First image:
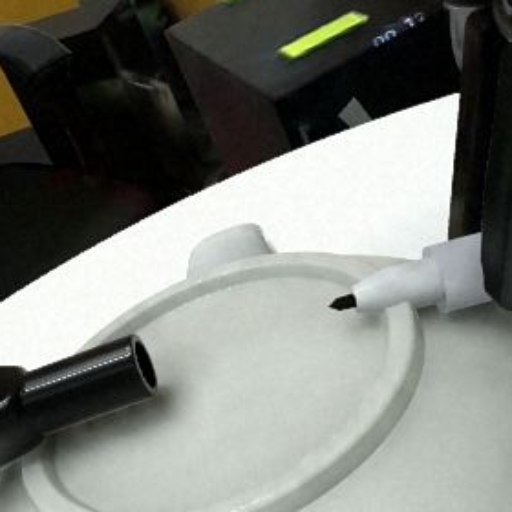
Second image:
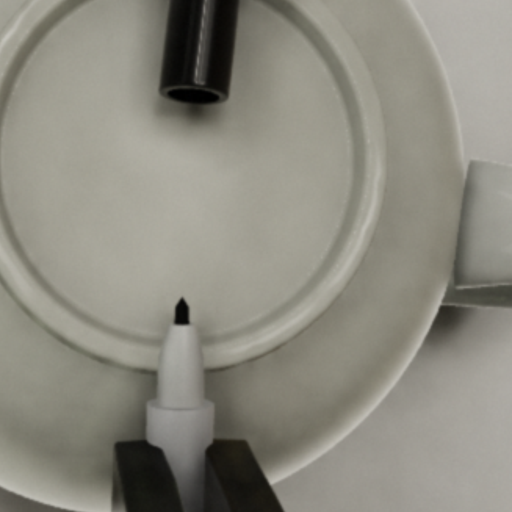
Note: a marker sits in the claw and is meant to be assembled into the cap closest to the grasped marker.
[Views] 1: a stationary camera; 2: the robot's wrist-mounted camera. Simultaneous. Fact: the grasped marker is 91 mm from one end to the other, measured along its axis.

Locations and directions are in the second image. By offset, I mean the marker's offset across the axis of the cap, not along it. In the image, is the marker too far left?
No

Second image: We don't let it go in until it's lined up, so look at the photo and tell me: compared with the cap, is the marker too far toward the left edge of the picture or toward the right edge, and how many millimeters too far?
Toward the right edge, 1.7 mm

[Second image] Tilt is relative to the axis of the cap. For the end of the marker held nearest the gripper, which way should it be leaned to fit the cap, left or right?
left

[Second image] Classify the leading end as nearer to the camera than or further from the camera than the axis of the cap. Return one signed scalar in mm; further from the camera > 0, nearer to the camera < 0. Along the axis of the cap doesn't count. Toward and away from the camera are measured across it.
2.9

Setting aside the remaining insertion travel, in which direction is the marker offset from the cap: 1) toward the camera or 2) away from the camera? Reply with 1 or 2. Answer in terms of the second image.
2

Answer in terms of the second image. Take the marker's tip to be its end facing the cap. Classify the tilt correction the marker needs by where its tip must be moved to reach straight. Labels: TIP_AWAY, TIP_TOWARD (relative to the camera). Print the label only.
TIP_AWAY

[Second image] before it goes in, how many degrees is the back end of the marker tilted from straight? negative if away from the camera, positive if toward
-12°

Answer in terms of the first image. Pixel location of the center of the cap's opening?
(145, 364)

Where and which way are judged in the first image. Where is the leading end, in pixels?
(327, 307)

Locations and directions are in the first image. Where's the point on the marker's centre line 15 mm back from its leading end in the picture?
(427, 281)

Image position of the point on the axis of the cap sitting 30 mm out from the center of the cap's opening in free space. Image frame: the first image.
(336, 295)

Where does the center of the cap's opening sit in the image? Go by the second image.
(193, 95)

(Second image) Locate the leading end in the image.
(182, 296)

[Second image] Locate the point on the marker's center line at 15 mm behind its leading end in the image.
(180, 396)

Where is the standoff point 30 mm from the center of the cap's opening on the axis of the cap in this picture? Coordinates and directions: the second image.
(169, 306)

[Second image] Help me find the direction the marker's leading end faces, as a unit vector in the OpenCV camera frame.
[0.00, -0.97, -0.26]

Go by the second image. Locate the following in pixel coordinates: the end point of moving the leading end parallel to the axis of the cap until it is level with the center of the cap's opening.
(204, 102)

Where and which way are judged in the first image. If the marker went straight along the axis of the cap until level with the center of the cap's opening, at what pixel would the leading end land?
(152, 369)
